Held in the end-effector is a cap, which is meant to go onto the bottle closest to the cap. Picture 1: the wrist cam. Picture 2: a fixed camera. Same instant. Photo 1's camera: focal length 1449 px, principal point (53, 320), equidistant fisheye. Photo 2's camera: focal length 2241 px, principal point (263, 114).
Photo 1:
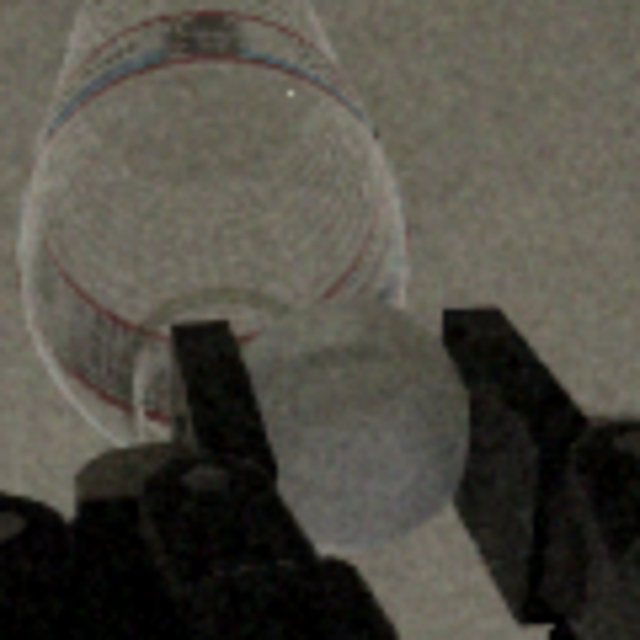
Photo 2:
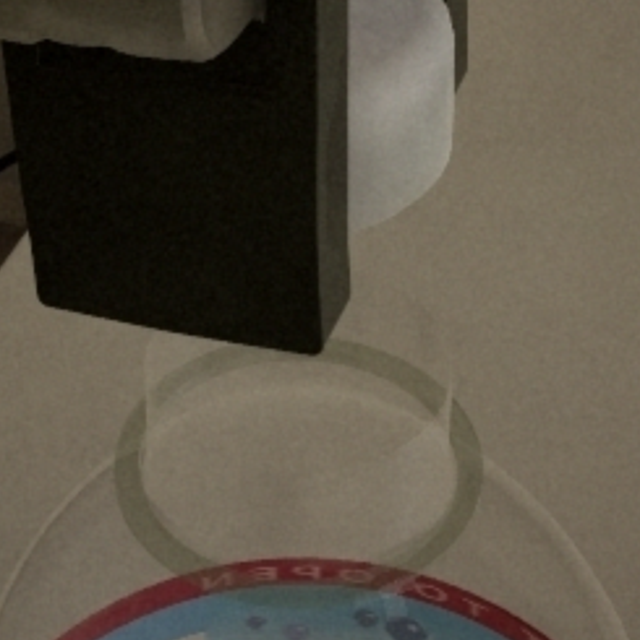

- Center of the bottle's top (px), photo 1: (226, 423)
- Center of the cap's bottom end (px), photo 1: (339, 406)
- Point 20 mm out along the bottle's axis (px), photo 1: (233, 508)
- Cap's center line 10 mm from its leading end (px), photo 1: (356, 448)
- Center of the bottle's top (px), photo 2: (298, 361)
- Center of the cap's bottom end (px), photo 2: (261, 138)
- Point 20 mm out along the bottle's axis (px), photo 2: (298, 144)
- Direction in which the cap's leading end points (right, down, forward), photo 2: [-0.01, 0.84, 0.54]
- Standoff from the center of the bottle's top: 9.4 mm
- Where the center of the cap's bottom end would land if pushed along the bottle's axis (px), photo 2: (262, 233)
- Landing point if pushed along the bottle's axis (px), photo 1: (330, 370)
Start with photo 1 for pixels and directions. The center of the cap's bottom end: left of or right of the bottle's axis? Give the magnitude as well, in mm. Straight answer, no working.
Right, 13.9 mm
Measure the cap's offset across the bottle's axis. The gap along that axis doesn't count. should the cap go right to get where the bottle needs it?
no
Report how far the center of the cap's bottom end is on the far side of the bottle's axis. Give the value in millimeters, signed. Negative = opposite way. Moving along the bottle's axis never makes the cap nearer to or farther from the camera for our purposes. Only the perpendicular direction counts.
-5.0
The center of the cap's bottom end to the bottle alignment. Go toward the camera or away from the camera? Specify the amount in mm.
Away, 5.0 mm
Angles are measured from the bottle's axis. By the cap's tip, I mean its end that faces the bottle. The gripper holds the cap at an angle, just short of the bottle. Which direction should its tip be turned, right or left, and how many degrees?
Right, 5 degrees
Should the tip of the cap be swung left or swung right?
It should be swung right.
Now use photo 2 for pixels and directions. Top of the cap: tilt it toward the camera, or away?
Toward
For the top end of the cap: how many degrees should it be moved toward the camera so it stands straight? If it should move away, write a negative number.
+4°
